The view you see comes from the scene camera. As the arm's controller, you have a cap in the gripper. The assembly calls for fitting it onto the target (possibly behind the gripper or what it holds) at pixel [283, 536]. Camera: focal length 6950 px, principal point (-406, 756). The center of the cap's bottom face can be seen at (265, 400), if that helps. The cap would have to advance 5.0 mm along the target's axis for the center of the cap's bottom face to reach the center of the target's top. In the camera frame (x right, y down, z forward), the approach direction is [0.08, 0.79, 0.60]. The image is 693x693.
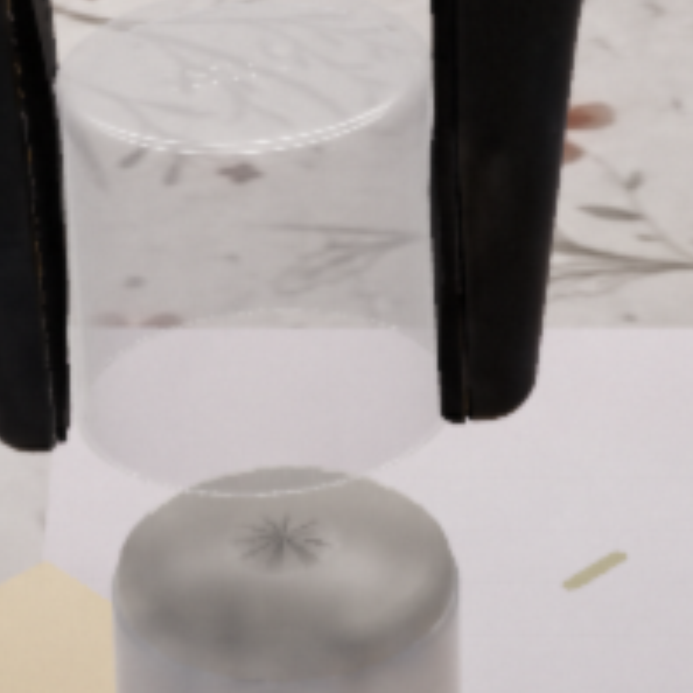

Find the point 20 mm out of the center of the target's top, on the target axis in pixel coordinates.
(276, 287)
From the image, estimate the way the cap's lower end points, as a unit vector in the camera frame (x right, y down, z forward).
[0.11, 0.84, 0.52]
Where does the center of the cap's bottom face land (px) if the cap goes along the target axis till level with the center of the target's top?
(267, 461)
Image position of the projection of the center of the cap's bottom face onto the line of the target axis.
(281, 475)
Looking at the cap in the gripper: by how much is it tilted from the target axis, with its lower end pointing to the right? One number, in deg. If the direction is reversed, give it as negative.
2
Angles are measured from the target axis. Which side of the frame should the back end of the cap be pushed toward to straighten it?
Right
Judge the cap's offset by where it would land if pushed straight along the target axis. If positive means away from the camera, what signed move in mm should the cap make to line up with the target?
-8.8 mm
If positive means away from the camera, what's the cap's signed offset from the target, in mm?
+8.8 mm
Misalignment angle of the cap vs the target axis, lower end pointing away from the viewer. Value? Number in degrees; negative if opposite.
-5
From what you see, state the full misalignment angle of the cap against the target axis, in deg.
6 degrees
